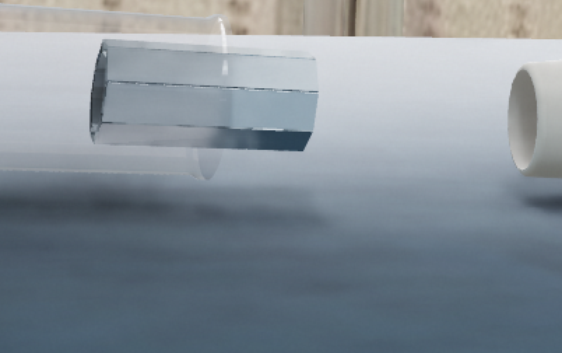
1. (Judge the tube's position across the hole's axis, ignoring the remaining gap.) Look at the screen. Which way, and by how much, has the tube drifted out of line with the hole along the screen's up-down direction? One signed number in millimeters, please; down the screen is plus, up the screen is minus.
-3 mm
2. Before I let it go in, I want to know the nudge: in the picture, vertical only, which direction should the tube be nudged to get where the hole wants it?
Down
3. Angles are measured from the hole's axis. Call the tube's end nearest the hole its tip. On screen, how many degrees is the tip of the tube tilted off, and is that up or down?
3°, down
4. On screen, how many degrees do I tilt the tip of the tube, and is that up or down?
3°, up
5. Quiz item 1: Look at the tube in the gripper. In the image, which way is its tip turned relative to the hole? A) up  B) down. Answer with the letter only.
B
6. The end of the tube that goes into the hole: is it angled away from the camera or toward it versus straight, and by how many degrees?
Away from the camera, 5°
